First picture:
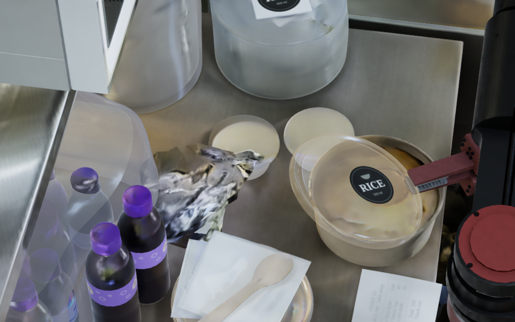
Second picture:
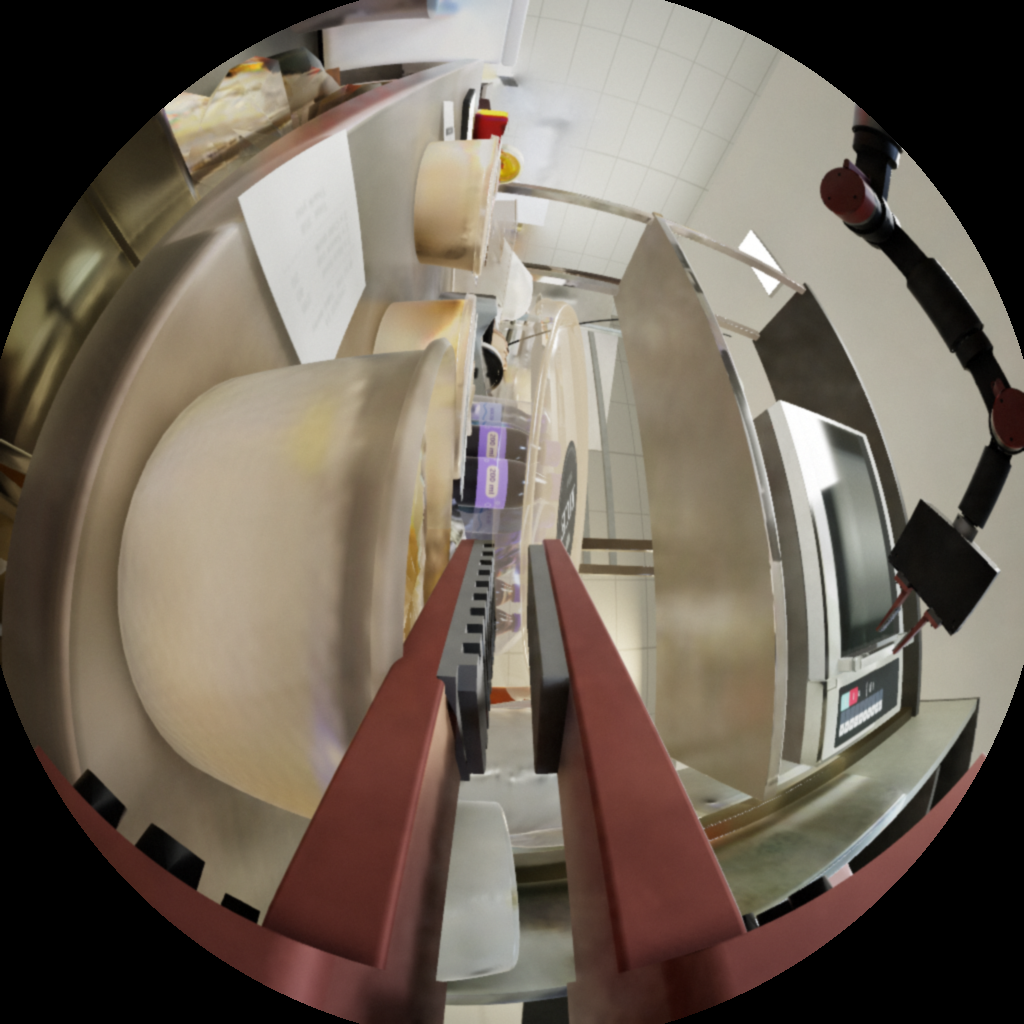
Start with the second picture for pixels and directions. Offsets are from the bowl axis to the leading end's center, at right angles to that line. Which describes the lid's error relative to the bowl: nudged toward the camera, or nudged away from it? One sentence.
It's nudged away from the camera.
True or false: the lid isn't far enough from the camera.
False
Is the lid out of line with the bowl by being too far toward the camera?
No
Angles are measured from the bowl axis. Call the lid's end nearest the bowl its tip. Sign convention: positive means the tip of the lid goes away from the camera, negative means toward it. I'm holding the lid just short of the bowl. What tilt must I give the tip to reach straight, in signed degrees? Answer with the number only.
-23
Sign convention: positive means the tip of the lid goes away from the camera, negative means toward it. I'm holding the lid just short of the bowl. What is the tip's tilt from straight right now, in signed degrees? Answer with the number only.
23
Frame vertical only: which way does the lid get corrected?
Toward the bottom
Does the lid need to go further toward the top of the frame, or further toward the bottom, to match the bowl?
Further toward the bottom
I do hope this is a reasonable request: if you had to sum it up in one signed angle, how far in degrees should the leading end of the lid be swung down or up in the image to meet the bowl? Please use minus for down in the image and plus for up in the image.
-3°
